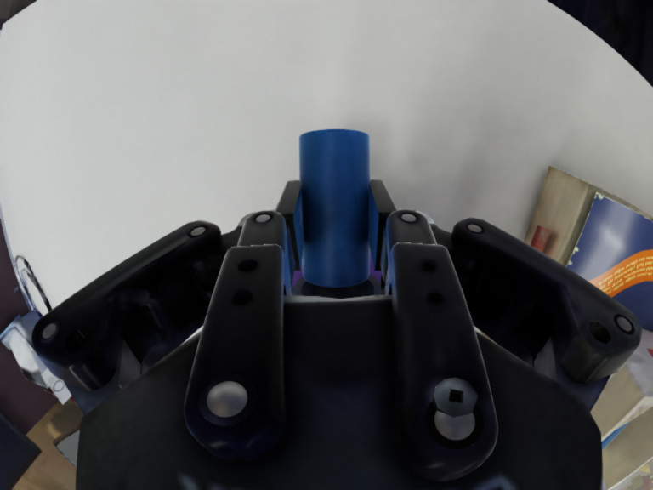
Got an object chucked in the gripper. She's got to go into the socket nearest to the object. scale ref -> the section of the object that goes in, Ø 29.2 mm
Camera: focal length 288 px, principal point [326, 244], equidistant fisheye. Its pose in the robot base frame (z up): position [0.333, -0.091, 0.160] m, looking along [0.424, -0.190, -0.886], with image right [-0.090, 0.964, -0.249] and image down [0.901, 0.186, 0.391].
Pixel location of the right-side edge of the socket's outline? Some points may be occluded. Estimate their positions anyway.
[374, 288]
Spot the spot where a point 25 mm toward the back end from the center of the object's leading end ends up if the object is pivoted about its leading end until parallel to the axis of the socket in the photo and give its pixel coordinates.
[335, 221]
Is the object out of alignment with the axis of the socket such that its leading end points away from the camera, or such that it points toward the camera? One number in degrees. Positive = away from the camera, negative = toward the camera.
-11
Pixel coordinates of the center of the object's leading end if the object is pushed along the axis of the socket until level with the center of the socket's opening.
[336, 283]
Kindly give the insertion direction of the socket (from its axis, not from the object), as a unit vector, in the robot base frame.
[0.99, 0.12, 0.00]
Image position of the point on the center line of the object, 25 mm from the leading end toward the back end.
[335, 219]
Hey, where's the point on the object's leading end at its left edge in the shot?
[302, 276]
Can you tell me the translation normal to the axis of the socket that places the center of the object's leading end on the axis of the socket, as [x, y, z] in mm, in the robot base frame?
[-0.2, 1.7, 4.6]
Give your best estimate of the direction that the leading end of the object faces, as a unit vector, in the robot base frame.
[0.97, 0.16, 0.19]
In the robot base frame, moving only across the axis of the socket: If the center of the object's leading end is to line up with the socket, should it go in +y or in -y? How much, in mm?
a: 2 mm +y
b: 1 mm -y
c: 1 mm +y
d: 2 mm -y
a
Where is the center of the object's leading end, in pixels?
[336, 276]
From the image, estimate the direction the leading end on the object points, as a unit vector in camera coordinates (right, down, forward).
[0.02, 0.98, 0.21]
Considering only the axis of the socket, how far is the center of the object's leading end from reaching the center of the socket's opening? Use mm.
4 mm
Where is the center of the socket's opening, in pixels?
[337, 289]
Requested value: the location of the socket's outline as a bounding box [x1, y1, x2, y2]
[300, 271, 374, 310]
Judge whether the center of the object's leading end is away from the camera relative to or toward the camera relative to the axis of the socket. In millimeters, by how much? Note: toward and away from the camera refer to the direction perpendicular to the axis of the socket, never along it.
away, 5 mm
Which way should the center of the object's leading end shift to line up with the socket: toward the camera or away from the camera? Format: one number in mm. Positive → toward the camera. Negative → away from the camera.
+5
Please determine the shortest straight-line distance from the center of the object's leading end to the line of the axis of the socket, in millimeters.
5 mm
